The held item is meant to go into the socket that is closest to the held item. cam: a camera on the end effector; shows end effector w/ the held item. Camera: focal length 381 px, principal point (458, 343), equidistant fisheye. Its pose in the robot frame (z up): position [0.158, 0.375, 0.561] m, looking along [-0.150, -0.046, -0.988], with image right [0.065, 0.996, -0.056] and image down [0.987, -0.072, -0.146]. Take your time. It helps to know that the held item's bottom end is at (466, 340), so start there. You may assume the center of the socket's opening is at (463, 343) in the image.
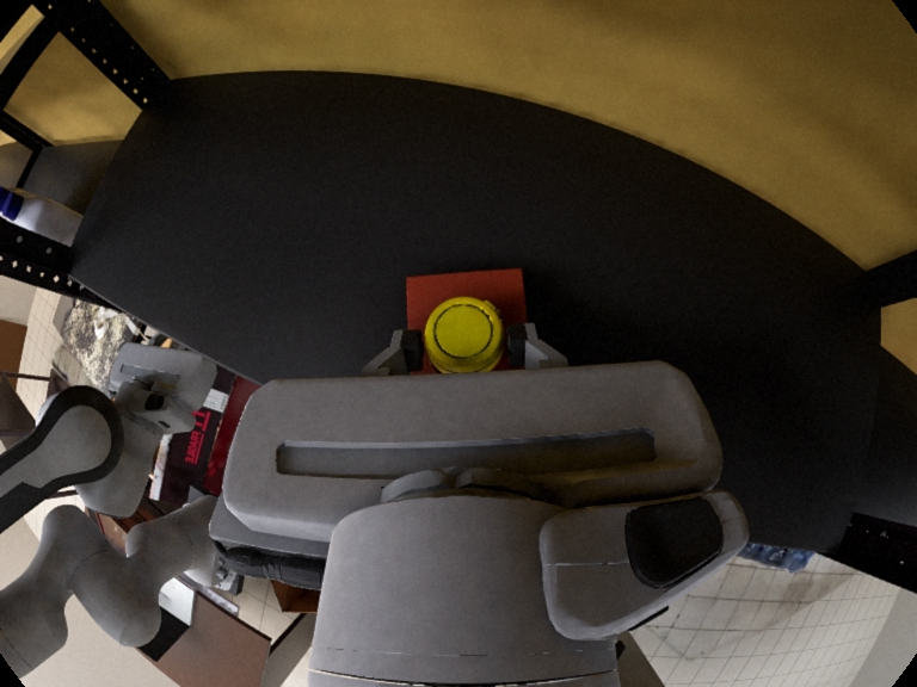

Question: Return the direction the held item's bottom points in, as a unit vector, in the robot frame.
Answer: [0.20, 0.00, -0.98]
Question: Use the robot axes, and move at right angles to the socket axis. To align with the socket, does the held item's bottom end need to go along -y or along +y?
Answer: -y
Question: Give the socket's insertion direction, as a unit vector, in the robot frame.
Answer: [0.00, 0.00, -1.00]
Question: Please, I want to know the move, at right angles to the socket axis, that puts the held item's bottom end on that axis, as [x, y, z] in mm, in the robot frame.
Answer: [-0.2, -2.1, 0.0]
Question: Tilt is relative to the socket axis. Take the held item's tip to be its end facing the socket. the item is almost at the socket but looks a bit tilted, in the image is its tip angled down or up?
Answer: its tip is angled down.
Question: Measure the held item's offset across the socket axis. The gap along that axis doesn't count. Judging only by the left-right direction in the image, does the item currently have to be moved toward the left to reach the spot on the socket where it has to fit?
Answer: Yes
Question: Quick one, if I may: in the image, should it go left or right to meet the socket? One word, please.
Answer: left
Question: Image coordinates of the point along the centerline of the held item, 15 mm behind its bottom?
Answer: (465, 330)
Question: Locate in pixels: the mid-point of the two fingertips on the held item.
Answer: (464, 334)
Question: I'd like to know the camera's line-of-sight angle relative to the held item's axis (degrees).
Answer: 20.3°
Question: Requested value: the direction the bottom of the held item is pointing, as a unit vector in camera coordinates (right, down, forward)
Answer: [0.07, 0.34, 0.94]
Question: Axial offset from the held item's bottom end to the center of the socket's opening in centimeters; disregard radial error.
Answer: Can't tell exactly when looking along the axis: probably 0.6 to 3 cm. A look from the side would settle it.
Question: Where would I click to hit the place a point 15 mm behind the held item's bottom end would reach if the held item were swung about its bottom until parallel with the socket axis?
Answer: (465, 336)
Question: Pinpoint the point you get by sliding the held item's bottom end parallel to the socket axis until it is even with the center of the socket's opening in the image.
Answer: (467, 343)
